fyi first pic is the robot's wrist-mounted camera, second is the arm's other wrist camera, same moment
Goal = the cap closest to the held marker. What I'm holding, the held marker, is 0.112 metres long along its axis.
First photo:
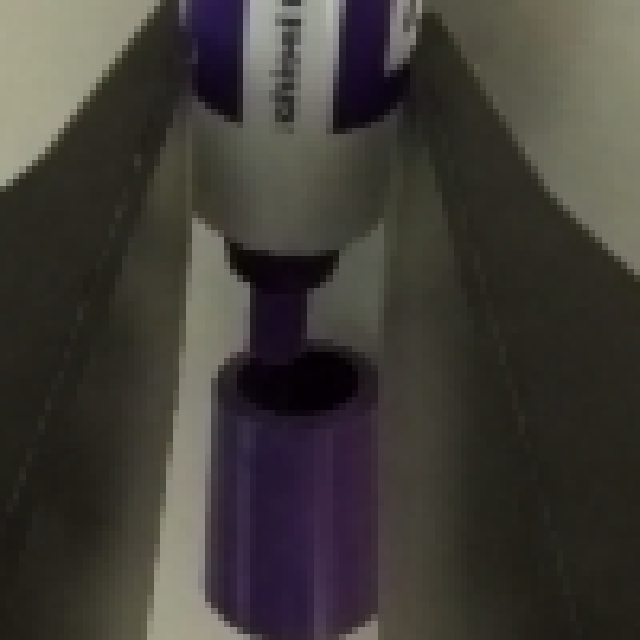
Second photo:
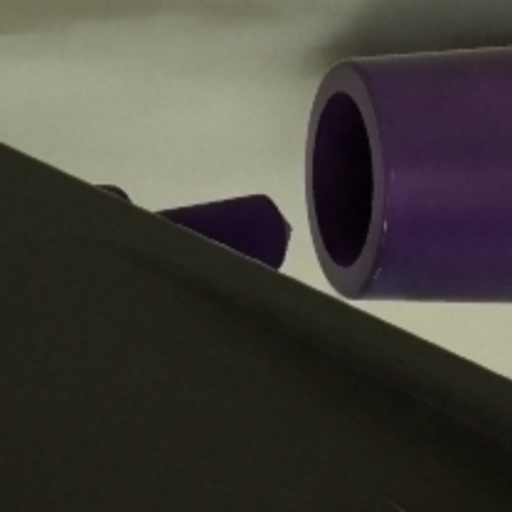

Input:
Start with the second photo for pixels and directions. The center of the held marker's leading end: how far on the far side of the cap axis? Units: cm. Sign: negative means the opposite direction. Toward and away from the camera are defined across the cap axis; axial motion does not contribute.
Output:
-0.02
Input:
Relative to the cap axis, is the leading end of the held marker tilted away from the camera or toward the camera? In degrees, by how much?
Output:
away, 13°
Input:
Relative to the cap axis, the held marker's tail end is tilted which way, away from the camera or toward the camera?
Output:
toward
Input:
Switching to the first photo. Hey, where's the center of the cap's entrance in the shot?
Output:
[298, 380]
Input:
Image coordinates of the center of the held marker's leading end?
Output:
[274, 360]
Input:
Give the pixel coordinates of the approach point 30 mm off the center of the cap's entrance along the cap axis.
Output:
[299, 57]
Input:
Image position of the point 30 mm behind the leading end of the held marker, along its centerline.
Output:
[296, 70]
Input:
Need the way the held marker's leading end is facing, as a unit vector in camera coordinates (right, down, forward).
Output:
[-0.07, 0.72, 0.69]
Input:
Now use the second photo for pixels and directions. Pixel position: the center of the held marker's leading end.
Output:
[292, 228]
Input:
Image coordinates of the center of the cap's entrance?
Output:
[341, 179]
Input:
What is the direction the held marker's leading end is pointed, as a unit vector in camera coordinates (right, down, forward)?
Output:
[0.84, -0.14, 0.52]
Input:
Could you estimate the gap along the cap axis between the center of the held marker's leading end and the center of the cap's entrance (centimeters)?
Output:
0.34 cm
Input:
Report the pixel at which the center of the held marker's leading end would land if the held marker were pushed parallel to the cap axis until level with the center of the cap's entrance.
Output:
[343, 226]
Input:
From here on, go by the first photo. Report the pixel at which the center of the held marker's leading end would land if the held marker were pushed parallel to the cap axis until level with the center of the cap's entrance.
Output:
[275, 393]
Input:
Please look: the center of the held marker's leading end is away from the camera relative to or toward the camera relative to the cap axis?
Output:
toward
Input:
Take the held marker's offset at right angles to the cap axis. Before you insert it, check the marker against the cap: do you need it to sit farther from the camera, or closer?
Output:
Farther
